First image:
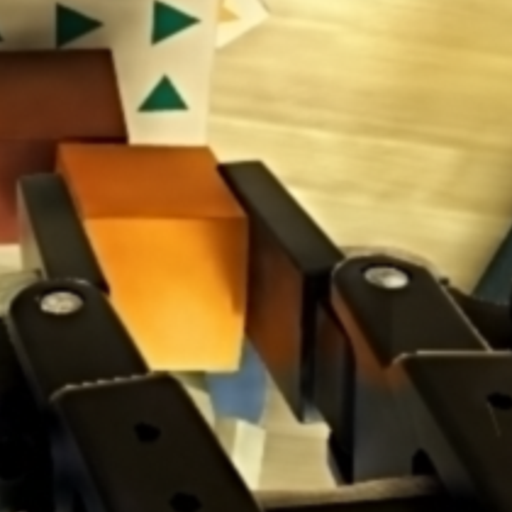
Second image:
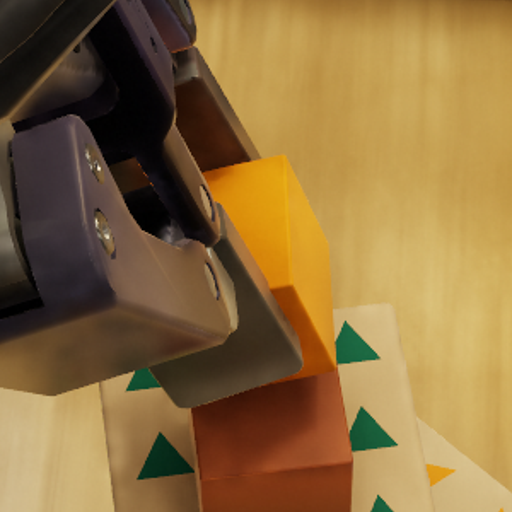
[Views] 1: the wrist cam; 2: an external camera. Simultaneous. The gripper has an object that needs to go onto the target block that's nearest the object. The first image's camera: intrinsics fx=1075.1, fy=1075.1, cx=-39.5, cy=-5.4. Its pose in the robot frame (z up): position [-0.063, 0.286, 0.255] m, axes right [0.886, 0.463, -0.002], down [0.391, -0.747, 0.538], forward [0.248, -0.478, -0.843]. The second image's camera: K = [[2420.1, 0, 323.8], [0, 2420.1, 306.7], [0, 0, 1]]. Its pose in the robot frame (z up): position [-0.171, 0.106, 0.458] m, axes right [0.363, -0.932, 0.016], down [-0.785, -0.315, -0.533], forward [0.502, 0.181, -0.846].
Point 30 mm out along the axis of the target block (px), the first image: [64, 335]
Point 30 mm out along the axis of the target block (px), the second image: [266, 302]
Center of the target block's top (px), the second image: [267, 402]

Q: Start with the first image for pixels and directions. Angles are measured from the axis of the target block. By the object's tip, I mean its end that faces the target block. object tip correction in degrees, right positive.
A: 6

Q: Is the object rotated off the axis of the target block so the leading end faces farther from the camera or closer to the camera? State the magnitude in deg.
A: 16° farther

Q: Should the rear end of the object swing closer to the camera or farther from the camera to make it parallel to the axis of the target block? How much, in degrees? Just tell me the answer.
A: 16° farther
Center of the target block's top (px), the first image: [50, 193]
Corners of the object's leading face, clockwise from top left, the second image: [182, 273], [329, 243], [337, 372], [185, 402]
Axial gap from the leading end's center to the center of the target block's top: 4.9 mm

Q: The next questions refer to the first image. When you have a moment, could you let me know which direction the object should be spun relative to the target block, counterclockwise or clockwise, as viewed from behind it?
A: Counterclockwise

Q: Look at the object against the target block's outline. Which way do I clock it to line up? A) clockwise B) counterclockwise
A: B
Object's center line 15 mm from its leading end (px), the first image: [146, 259]
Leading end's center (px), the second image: [258, 321]

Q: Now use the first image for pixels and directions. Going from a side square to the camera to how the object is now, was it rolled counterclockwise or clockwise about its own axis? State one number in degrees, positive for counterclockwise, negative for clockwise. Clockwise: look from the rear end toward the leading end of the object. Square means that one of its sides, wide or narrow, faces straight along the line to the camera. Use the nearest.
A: -26
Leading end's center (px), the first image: [126, 213]
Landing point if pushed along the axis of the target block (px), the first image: [123, 193]
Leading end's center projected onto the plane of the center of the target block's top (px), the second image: [258, 337]

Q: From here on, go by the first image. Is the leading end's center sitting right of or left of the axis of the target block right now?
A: Right
